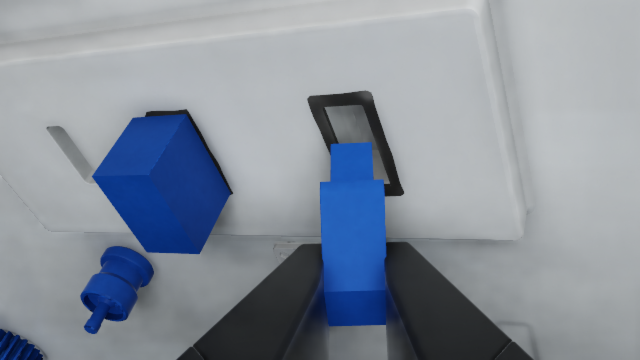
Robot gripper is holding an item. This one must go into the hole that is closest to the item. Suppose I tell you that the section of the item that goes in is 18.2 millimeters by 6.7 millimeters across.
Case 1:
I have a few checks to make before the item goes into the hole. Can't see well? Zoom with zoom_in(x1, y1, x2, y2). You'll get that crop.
zoom_in(170, 0, 480, 310)
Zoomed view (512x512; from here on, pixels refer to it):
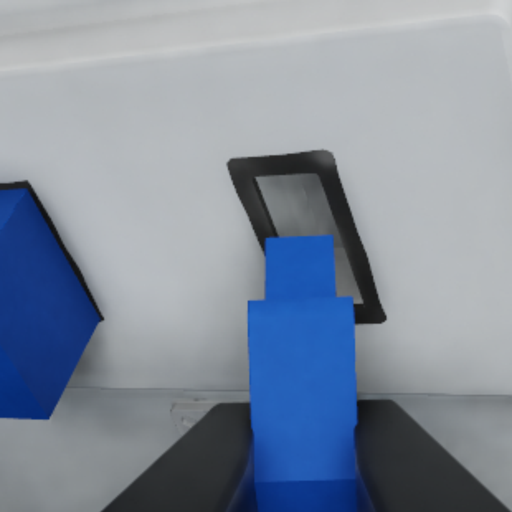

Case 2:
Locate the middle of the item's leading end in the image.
(302, 298)

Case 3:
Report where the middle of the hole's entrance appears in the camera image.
(310, 245)

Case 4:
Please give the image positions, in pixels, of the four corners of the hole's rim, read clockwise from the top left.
(249, 176), (318, 172), (366, 309), (302, 309)

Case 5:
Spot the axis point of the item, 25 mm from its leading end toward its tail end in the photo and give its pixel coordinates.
(307, 503)

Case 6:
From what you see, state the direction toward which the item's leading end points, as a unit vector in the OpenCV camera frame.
[0.01, -0.74, 0.67]

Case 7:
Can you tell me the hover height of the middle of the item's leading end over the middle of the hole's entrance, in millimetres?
5 mm

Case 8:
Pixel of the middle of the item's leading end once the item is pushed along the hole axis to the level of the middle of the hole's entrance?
(315, 263)

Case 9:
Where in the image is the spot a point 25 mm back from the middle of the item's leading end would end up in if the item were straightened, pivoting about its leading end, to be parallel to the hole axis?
(232, 493)

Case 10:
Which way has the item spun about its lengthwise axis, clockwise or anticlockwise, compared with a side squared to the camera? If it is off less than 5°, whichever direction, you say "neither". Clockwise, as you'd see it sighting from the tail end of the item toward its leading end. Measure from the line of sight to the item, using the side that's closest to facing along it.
neither

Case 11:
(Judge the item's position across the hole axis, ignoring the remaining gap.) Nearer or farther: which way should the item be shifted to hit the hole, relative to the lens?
Nearer

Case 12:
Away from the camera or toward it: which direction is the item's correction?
Toward the camera.

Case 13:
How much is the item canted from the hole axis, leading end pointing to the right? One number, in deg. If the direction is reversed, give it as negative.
-15.6

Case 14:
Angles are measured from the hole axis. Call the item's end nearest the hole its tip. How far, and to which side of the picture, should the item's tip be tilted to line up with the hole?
15.6° to the right

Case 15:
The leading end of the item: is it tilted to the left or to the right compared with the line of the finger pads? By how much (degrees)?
left, 0.5°

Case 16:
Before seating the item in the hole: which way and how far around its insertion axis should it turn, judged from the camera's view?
counterclockwise 14.5°

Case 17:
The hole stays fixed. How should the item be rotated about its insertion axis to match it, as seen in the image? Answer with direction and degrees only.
counterclockwise 14.5 degrees
